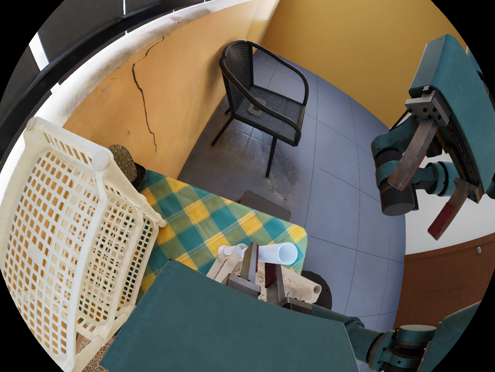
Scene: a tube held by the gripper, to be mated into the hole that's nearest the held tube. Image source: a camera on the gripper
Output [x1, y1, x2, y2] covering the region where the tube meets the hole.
[190, 210, 290, 310]
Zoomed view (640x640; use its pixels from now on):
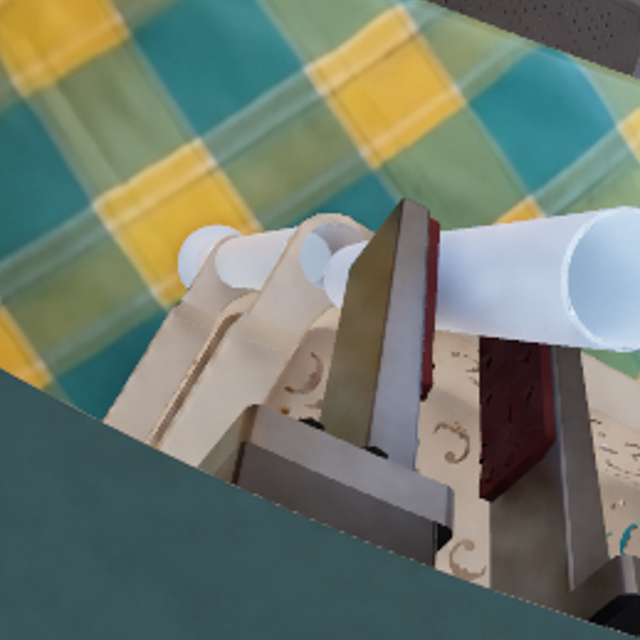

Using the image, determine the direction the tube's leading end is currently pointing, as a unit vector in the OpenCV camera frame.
[-0.28, 0.34, 0.90]

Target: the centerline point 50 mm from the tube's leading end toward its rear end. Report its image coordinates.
x=434, y=280

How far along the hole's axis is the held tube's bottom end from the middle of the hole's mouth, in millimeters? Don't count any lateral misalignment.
Hard to tell when looking along the axis: roughly 9 to 37 mm. A side view would settle it.

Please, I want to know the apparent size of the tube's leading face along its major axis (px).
69 px

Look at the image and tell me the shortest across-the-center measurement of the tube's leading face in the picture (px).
67 px

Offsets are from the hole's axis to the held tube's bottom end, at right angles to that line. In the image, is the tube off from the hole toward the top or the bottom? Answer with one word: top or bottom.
bottom

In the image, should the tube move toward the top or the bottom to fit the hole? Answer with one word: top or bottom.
top

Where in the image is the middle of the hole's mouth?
x=334, y=257

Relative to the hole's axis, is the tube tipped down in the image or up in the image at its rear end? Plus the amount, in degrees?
0°

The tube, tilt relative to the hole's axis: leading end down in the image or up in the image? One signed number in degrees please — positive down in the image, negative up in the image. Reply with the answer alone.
0

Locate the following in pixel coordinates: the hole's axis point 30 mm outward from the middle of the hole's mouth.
x=371, y=255

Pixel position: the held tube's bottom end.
x=357, y=279
